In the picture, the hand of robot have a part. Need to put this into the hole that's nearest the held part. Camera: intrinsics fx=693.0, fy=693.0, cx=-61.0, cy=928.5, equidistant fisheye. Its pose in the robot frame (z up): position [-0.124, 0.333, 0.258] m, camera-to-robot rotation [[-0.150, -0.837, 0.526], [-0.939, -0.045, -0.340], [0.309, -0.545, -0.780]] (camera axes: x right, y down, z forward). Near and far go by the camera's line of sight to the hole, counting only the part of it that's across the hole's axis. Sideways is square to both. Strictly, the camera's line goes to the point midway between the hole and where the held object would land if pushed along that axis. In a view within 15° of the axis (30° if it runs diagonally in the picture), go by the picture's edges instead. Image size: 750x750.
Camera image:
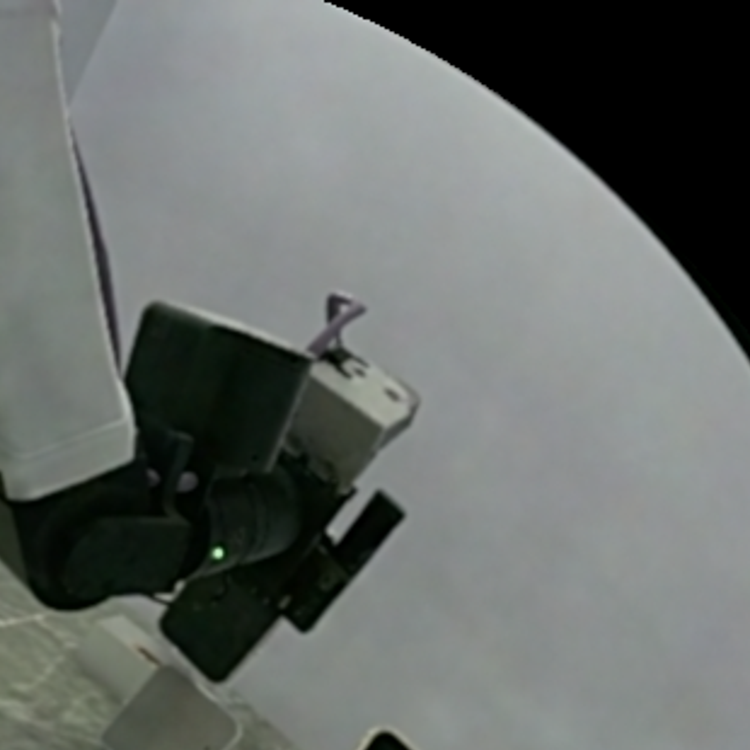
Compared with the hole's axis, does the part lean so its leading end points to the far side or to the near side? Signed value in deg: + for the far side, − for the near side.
1
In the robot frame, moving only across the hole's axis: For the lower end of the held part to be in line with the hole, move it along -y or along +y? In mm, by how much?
Can't tell exactly from this view: somewhere between 4.0 mm -y and 6.0 mm +y. I'd look again from closer, or from another side.
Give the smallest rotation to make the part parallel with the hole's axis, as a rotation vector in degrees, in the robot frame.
[-3, 4, 0]
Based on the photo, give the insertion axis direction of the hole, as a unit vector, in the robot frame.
[0.00, 0.00, -1.00]
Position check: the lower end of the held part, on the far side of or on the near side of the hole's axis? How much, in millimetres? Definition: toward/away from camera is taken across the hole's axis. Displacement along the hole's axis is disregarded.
Unclear from this view: probably between 2.0 mm to the near side and 18.0 mm to the far side. A closer look or another angle would help.
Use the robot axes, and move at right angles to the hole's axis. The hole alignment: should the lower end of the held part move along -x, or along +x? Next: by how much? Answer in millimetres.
Unclear from this view: somewhere between 6.0 mm -x and 5.0 mm +x. A closer look or another angle would help.
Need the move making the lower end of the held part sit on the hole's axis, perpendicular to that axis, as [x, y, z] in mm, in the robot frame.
[-3.5, -0.1, 0.0]
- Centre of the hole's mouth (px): (176, 678)
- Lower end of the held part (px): (184, 660)
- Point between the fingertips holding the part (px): (292, 534)
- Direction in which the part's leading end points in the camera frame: [-0.37, 0.48, 0.80]
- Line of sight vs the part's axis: 67°
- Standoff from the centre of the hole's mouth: 15.9 mm
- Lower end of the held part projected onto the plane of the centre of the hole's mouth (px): (174, 676)
